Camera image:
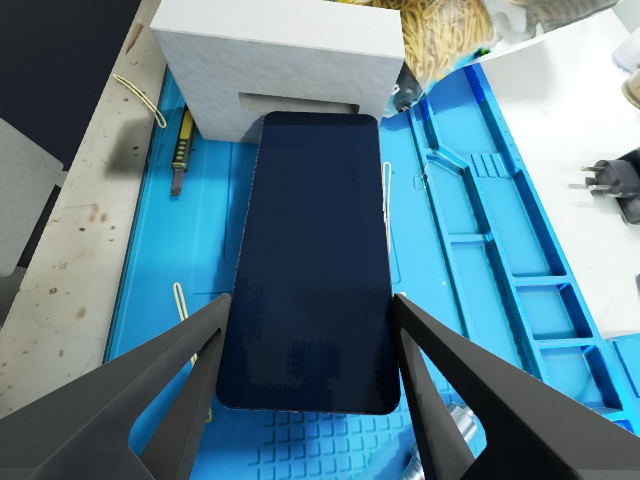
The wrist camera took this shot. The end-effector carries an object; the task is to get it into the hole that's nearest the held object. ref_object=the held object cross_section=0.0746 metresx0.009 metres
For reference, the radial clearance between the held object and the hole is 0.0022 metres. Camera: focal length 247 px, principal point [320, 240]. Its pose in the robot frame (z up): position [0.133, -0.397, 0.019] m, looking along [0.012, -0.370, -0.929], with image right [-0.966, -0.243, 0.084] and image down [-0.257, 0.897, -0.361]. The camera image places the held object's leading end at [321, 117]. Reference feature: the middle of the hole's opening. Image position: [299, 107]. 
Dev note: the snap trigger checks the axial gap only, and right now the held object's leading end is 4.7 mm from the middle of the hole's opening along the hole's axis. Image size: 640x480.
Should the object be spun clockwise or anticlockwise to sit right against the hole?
clockwise
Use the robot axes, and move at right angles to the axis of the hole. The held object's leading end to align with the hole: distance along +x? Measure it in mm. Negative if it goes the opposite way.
14
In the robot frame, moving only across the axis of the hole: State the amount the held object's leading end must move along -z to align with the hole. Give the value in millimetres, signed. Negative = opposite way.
-2
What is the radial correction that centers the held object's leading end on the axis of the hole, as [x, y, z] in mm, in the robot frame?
[14.4, 3.0, 1.8]
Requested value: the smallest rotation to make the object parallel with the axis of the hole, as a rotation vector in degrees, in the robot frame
[-3, -1, 0]
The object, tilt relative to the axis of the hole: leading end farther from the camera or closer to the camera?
farther
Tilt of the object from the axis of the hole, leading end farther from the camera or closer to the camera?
farther
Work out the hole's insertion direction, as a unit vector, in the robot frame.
[0.21, -0.98, 0.00]
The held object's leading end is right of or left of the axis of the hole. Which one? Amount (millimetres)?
15 mm right
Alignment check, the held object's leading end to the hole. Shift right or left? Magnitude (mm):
15 mm left
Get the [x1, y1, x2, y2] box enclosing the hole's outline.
[238, 92, 359, 120]
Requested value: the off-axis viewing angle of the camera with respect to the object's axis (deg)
39.6
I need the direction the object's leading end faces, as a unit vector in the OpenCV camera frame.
[0.04, -0.91, 0.41]
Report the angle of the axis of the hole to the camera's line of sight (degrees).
40.8
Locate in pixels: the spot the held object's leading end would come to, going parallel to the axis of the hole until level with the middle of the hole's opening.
[321, 111]
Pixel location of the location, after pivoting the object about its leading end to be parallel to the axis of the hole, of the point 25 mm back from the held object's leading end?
[319, 146]
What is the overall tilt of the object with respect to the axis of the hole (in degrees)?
2.6
